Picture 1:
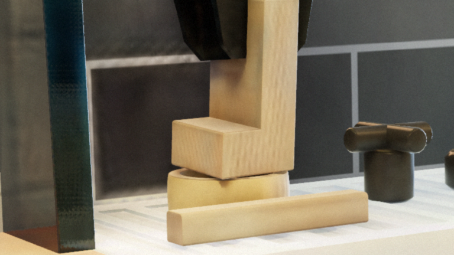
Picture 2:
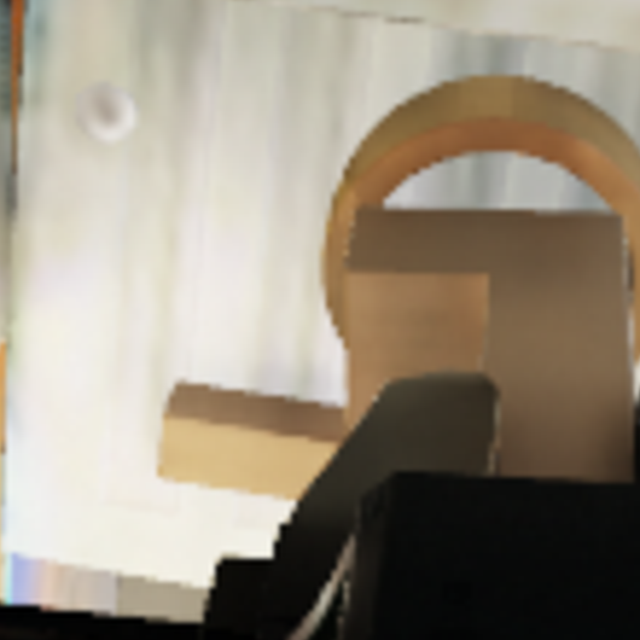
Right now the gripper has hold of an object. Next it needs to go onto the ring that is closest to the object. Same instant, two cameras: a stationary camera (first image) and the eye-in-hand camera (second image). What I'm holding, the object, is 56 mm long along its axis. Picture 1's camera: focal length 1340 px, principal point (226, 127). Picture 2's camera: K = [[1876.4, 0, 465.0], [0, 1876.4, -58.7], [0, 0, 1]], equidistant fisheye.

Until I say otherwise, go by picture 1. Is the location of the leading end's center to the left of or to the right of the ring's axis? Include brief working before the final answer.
Leading end at (232, 167), ring at (228, 172)
Gap along the axis ≈ 2.2 mm
Pushed straight on, it lands at (232, 174)
Its miss has a component of 4.4 px to the right
Scale that way ≈ 3.04 px/mm
Offset = 4.4 / 3.04 = 1.4 mm
So: right
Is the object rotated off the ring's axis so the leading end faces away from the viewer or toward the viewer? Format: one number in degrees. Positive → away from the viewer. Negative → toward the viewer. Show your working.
If it were straight, the object would be seen about 83° from end-on
It's seen about 79° from end-on
Its rear end leans 83 - 79 = 4° toward the viewer, so its leading end points away from the viewer
So: +4
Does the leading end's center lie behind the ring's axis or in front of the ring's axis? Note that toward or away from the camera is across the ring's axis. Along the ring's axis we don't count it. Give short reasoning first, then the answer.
Picture 1: leading end at (232, 167), ring at (228, 172)
Picture 2: leading end at (487, 315), ring at (495, 280)
Let g be the gap along the axis, d the offset away from picture 1's camera, and s the offset to the right in picture 1
s ≈ 1.5 mm
In picture 1 it looks 1.7 mm out along the axis: 0.99 g + 0.13 d = 1.7
In picture 2 it looks 4.0 mm out along the axis: 0.43 g - 0.74 d + 0.52 s = 4.0
Solving: g = 2.1 mm, d = -3.1 mm
So: in front
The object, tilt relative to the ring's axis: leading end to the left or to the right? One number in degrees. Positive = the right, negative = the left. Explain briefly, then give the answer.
Leading end at (232, 167)
30 mm back along its center line: (234, 76)
If it were straight, that would be at (229, 76)
The difference has a component of 4.4 px to the right
At about 3.08 px/mm, that's 4.4 / 3.08 = 1.4 mm
Its rear end leans asin(1.4 / 30) = 3° that way, so its leading end points to the left
So: -3
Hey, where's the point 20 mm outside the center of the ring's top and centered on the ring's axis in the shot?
(226, 112)
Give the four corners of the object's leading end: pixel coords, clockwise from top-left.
(170, 164), (241, 156), (294, 170), (221, 179)
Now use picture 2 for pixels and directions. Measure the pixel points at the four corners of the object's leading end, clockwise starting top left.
(355, 202), (624, 209), (612, 420), (359, 412)
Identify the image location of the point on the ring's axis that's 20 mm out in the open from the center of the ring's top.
(491, 362)
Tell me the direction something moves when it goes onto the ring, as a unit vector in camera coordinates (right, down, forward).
[0.04, -0.26, 0.96]
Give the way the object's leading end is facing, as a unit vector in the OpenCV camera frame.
[0.04, -0.34, 0.94]
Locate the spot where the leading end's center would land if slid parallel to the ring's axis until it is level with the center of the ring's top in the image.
(488, 307)
